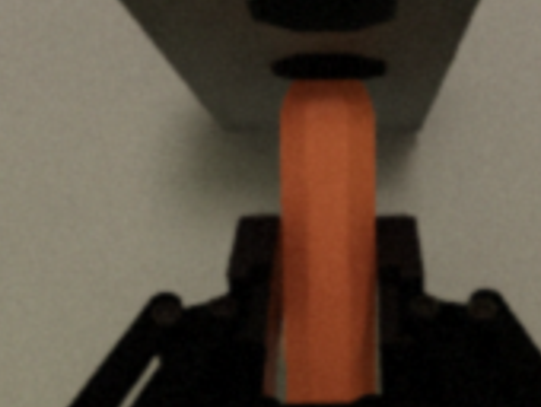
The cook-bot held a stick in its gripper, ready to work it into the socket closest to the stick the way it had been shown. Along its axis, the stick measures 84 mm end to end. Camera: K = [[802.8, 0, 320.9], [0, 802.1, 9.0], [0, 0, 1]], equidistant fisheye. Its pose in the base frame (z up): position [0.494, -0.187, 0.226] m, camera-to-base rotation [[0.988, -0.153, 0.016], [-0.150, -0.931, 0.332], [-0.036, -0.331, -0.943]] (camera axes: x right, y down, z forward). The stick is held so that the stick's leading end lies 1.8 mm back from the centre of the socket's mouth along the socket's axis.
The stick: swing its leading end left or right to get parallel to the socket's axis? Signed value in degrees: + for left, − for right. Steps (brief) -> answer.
Leading end at [326, 80]
50 mm back along its center line: [330, 319]
If it were straight, that would be at [325, 330]
The difference has a component of 5.1 px right
At about 5.02 px/mm, that's 5.1 / 5.02 = 1.0 mm
Its tail end leans asin(1.0 / 50) = 1° that way, so its leading end points left
So: -1
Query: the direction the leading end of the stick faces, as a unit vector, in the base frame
[0.14, 0.96, 0.25]
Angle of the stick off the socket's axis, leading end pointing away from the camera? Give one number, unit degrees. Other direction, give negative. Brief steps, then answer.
If it were straight, the stick would be seen about 76° from end-on
It's seen about 90° from end-on
Its tail end leans 90 - 76 = 14° away from the camera, so its leading end points toward the camera
So: -14
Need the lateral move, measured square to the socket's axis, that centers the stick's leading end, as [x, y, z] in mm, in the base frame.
[0.3, -0.1, 2.0]
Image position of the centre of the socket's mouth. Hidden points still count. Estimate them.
[328, 69]
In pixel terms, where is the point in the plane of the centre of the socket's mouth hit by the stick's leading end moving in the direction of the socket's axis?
[327, 71]
